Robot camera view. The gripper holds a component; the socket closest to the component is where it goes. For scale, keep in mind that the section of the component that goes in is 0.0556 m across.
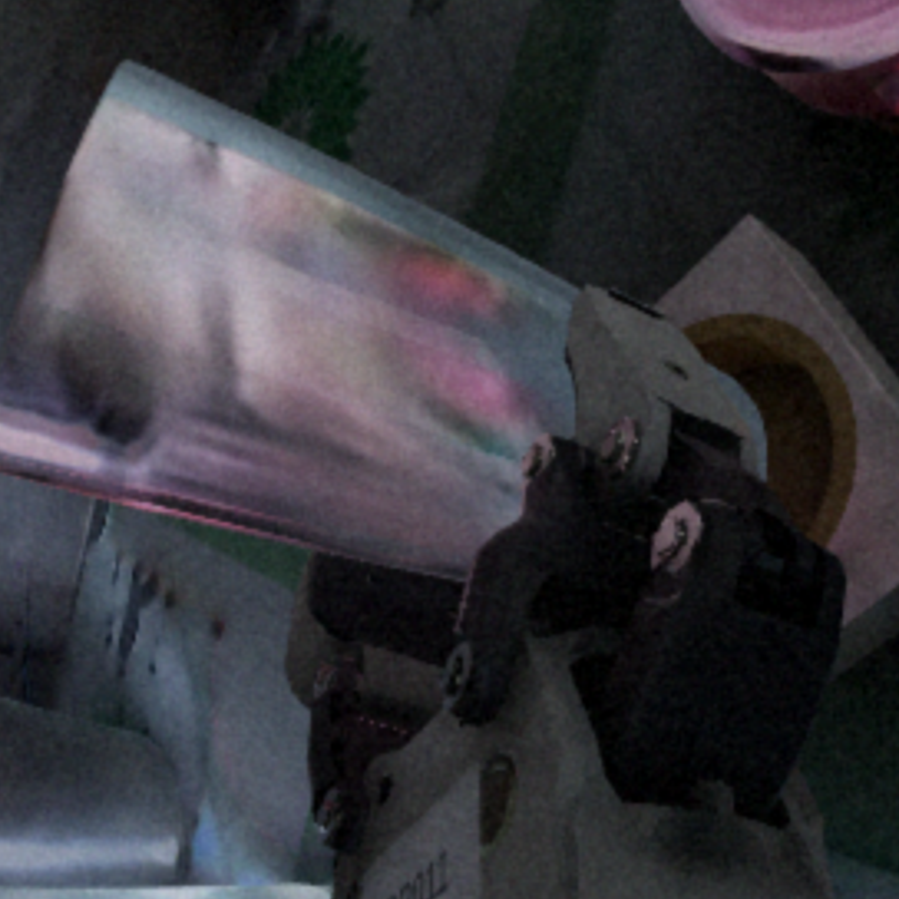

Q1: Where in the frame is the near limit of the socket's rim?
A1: (823, 499)

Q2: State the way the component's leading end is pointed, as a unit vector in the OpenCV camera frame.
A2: [0.84, 0.30, 0.46]

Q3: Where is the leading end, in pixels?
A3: (684, 494)

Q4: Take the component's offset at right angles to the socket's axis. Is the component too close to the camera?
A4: Yes.

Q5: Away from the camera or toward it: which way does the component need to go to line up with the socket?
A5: away

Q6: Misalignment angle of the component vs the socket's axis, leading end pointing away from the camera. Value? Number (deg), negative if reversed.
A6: -18

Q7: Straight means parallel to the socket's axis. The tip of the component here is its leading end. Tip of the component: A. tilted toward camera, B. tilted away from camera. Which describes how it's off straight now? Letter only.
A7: A

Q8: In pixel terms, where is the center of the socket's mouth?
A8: (715, 461)

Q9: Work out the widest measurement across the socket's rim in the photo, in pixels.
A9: 260

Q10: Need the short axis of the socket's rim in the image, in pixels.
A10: 214

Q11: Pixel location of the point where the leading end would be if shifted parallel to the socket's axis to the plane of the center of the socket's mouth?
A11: (714, 505)

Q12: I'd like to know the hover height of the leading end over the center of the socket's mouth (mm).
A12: 12.2

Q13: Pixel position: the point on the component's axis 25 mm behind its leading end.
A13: (588, 459)
